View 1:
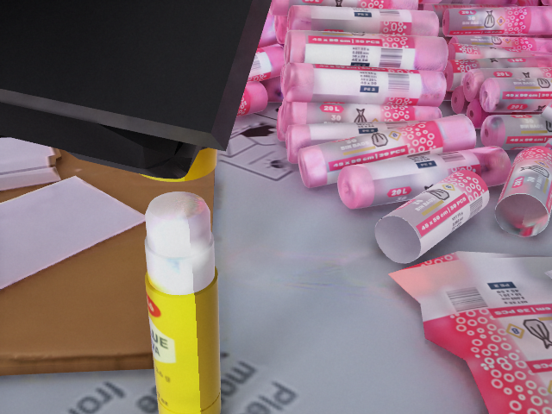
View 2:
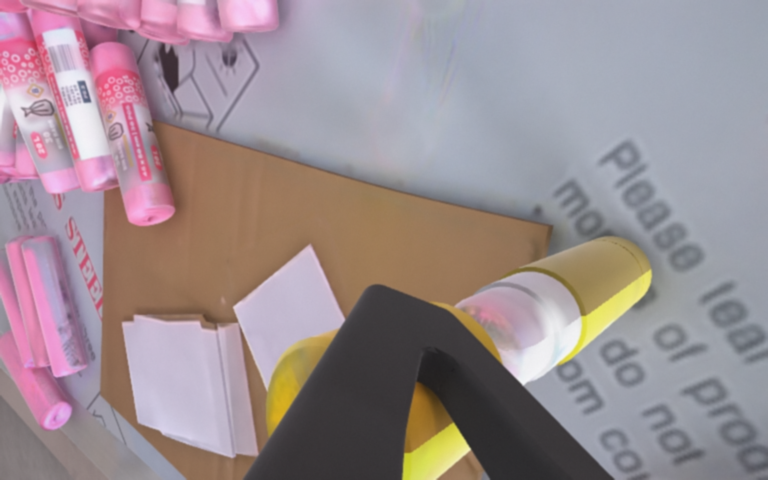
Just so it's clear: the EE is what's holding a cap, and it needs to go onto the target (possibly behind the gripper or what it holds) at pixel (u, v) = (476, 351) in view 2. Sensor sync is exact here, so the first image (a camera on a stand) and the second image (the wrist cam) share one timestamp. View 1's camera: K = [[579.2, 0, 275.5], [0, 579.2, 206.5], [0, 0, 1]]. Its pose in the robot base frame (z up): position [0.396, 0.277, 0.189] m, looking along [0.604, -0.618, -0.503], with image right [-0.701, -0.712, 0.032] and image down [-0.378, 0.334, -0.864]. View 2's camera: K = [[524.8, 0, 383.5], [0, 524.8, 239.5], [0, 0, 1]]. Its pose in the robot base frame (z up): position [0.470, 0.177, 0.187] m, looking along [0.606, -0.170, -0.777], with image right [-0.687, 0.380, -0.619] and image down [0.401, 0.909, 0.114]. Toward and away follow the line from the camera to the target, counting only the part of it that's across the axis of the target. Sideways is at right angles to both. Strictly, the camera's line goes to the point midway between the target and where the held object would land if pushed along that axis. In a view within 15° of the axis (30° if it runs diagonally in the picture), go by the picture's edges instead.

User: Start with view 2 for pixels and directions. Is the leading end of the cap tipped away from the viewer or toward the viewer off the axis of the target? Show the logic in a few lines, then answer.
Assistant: If it were straight, the cap would be seen about 39° from end-on
It's seen about 35° from end-on
Its back end leans 39 - 35 = 4° toward the viewer, so its leading end points away from the viewer
=> away
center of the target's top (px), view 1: [177, 201]
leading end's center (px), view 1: [174, 161]
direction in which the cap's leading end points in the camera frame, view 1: [-0.08, 0.85, 0.52]
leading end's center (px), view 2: [437, 374]
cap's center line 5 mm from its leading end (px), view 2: [422, 382]
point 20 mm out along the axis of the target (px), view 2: [418, 384]
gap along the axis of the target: 14.0 mm
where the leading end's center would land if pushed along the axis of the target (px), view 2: [476, 351]
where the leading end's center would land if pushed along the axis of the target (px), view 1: [176, 201]
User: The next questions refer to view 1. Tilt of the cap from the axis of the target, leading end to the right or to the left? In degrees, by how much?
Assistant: 3° left
